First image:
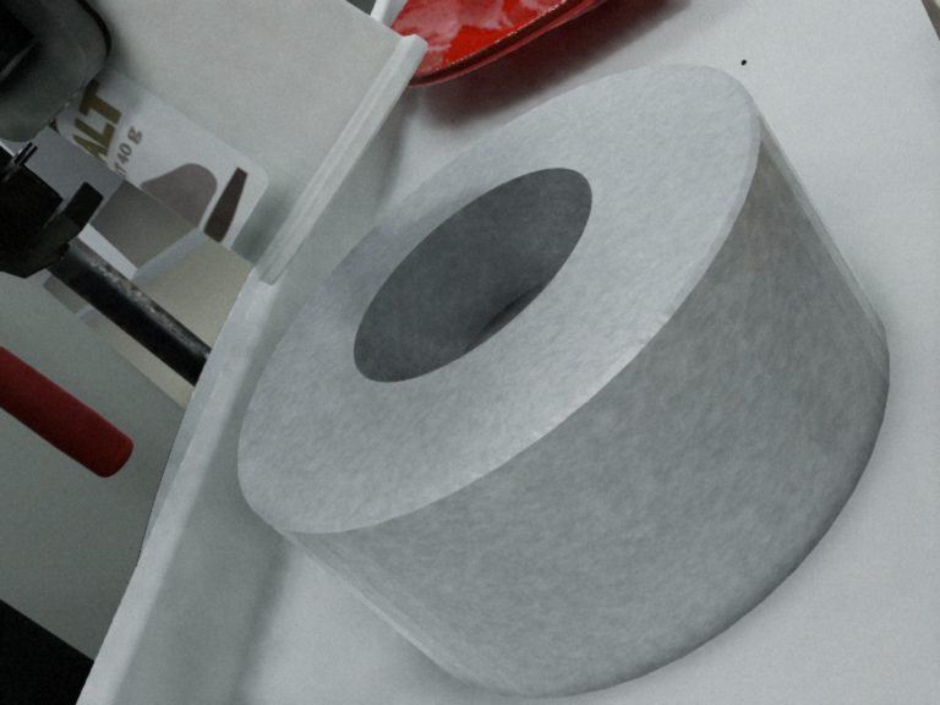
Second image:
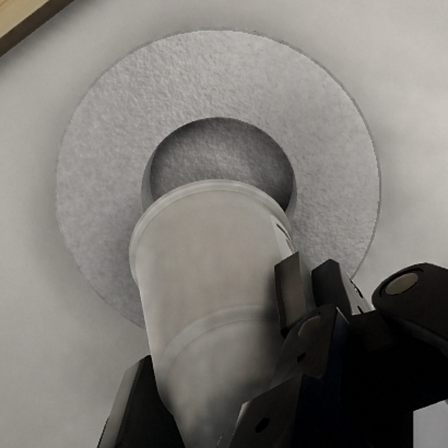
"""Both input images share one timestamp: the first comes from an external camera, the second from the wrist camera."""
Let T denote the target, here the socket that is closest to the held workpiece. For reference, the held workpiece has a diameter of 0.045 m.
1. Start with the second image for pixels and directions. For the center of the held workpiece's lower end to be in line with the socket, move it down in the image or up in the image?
up

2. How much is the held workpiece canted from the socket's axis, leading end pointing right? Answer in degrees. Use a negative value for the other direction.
-9

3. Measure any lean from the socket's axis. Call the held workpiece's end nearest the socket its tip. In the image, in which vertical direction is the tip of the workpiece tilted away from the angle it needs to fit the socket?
Up

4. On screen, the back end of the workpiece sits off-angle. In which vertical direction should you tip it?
Up
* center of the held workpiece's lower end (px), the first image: (349, 166)
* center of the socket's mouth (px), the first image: (466, 269)
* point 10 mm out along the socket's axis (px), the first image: (427, 224)
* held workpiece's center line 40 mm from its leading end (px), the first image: (119, 12)
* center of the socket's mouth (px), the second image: (219, 194)
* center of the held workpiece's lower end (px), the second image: (212, 250)
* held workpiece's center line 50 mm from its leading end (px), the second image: (238, 374)
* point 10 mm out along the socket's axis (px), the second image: (218, 202)
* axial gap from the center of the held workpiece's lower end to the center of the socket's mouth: 22 mm
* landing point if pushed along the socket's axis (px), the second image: (215, 229)
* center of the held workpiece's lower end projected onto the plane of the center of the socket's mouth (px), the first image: (435, 264)

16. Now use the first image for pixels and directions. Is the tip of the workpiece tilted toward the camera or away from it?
toward

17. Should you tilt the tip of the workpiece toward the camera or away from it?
away

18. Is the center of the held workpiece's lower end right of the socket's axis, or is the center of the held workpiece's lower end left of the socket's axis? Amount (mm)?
left, 3 mm

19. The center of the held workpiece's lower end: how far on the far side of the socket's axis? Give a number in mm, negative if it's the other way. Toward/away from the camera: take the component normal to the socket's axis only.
10
